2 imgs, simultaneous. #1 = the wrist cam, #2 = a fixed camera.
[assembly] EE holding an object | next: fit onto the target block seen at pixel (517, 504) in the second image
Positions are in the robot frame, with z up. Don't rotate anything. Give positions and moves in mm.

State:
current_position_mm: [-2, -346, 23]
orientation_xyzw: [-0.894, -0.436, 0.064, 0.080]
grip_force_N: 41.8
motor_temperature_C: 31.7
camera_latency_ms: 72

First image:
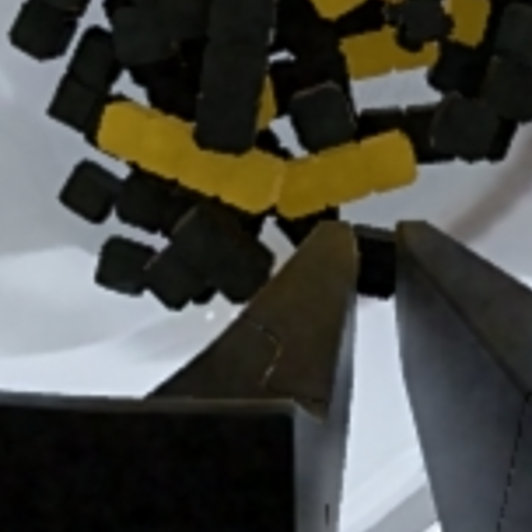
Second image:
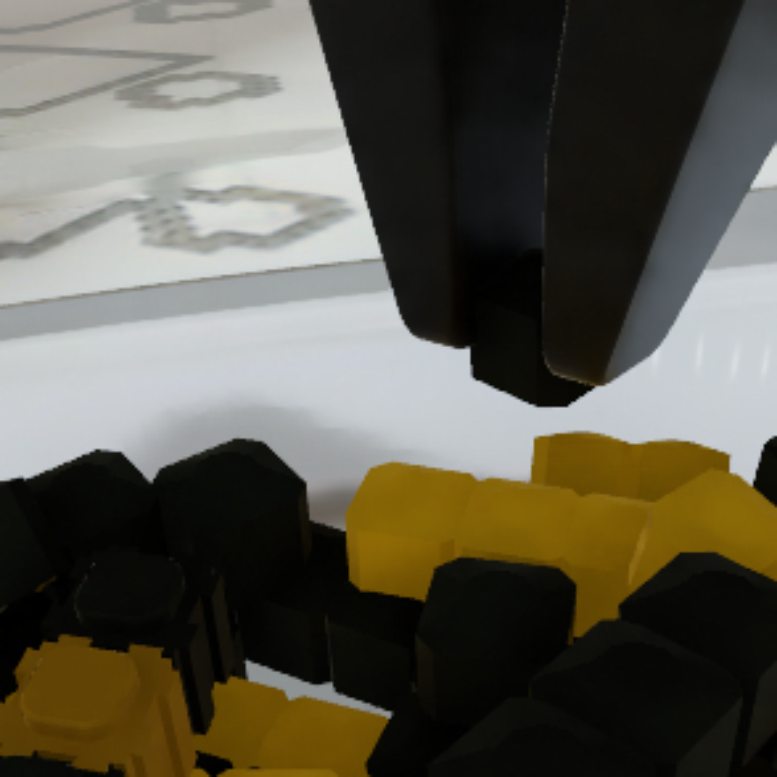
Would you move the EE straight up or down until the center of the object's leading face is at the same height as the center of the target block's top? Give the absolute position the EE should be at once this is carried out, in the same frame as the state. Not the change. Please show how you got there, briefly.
Now at [-2, -346, 23]
Move by [0, 0, -4]
x: -2 + 0 = -2
y: -346 + 0 = -346
z: 23 - 4 = 19
Answer: [-2, -346, 19]

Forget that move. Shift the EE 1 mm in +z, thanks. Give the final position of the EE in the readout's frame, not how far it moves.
[-2, -346, 24]
